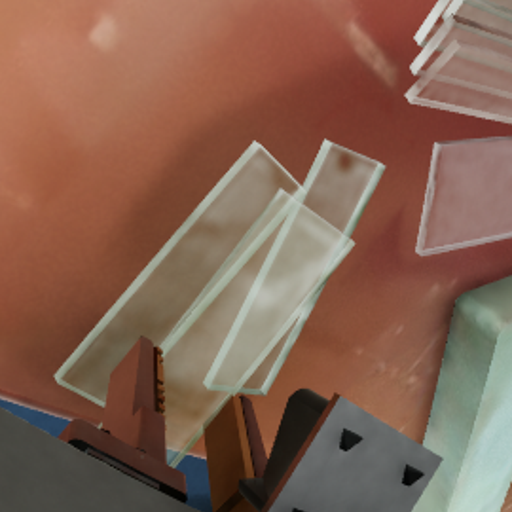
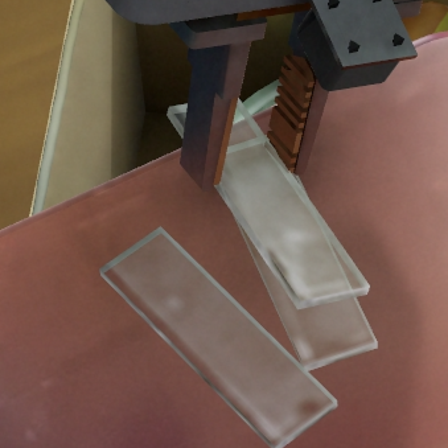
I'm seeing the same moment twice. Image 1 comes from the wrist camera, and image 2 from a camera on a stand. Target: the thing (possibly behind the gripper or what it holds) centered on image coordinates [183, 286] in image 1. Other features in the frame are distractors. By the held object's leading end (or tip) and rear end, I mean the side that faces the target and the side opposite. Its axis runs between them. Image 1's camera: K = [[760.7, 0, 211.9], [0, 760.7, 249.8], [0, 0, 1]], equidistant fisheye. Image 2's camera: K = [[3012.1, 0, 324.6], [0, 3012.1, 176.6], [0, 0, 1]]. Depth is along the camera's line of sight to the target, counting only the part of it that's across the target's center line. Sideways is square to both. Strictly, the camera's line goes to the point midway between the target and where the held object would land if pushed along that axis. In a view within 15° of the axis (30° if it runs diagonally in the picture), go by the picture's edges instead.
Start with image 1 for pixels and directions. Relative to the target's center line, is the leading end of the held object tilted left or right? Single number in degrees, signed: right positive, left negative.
9

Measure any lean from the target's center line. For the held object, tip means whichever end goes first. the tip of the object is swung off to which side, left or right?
right

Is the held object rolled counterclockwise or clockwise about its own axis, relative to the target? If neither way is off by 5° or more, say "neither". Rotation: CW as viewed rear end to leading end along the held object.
Counterclockwise

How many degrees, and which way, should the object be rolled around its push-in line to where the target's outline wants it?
7° clockwise.

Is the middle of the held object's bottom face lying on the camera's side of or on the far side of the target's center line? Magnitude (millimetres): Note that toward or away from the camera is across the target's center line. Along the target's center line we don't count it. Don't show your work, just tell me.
6.9 mm to the far side

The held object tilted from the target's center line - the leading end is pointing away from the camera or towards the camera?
Away
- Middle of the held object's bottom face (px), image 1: (215, 344)
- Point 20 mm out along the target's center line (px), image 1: (214, 321)
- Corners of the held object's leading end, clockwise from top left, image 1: (280, 187), (351, 239), (158, 477), (87, 440)
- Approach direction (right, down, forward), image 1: [-0.45, -0.45, 0.77]
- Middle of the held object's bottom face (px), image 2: (264, 203)
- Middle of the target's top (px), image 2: (290, 245)
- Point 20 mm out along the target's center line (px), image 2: (287, 209)
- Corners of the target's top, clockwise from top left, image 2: (206, 153), (278, 130), (378, 341), (303, 367)
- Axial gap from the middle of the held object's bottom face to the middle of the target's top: 20.2 mm
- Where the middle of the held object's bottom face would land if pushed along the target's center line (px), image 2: (267, 238)
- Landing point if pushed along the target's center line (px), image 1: (185, 308)

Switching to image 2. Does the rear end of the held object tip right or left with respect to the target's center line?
Right

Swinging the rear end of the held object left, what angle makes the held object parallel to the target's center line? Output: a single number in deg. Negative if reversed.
17
